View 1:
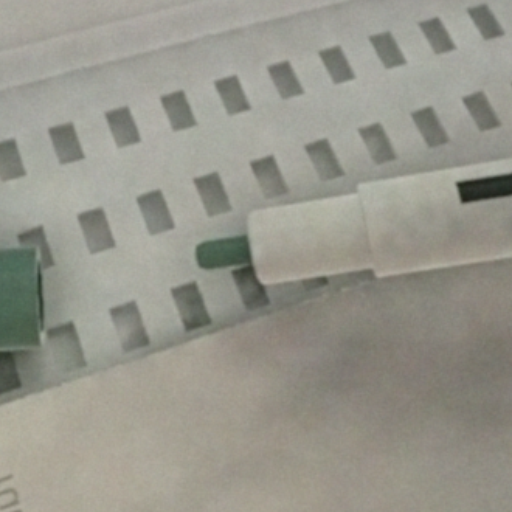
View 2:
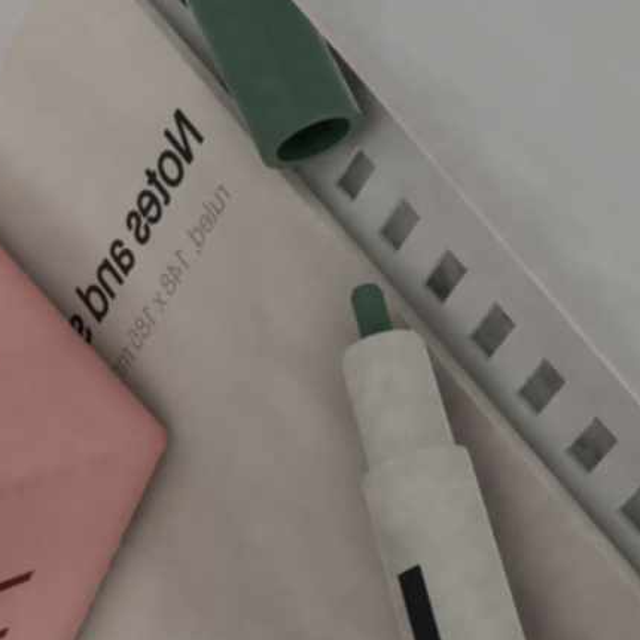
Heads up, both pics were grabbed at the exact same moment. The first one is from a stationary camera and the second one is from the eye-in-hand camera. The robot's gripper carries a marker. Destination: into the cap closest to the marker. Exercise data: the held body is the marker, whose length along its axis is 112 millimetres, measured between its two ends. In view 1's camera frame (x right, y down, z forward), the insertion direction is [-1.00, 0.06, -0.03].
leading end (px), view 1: (195, 257)
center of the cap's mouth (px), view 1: (40, 295)
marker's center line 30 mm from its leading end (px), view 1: (419, 221)
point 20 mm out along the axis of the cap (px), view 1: (183, 285)
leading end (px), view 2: (364, 286)
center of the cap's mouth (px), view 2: (313, 139)
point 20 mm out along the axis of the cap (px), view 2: (381, 277)
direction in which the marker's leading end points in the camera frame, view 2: [-0.30, -0.86, 0.42]
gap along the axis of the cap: 22 mm
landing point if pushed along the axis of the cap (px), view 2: (289, 132)
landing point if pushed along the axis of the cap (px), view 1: (36, 268)

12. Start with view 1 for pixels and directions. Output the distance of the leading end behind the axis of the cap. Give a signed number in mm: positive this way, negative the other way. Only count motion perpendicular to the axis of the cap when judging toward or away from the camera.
-5

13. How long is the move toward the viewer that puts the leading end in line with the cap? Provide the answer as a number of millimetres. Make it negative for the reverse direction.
-5

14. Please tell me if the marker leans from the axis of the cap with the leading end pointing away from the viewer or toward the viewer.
away

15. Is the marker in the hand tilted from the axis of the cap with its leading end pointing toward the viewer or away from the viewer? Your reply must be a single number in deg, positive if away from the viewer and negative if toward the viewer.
14

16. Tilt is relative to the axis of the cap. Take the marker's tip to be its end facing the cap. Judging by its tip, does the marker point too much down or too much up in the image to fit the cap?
down

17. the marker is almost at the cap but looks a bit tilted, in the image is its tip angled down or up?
its tip is angled down.
